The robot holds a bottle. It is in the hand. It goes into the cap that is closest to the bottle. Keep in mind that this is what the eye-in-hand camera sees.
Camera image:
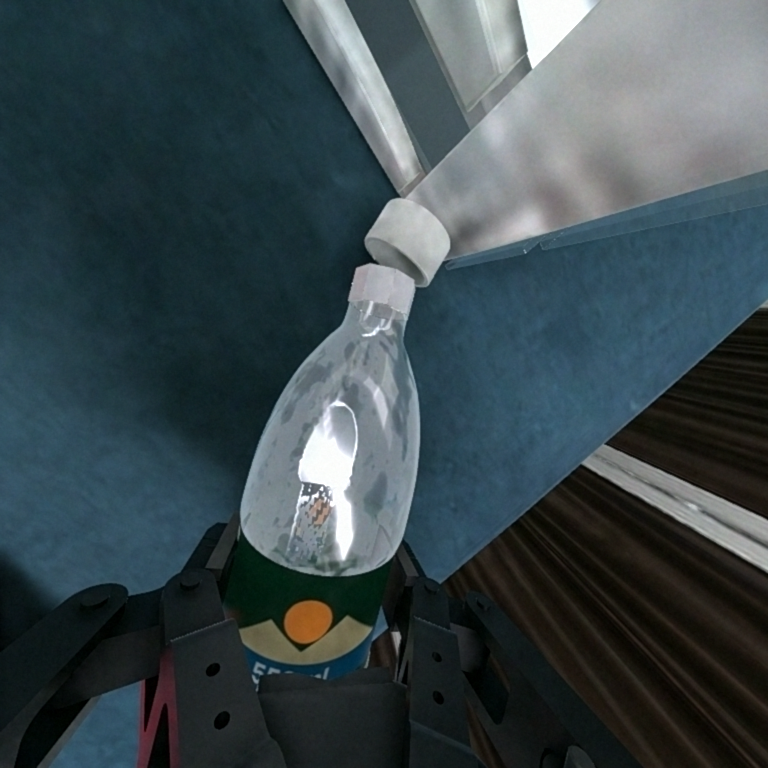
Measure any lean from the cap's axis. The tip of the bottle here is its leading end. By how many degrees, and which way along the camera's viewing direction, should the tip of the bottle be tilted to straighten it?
6° toward the camera
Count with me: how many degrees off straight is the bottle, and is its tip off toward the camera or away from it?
6 degrees, away from the camera.
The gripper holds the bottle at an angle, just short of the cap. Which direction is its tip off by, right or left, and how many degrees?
Left, 17 degrees
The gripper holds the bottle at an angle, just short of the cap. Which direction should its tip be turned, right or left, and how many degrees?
Right, 17 degrees
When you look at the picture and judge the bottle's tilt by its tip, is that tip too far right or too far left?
The tip is too far left.
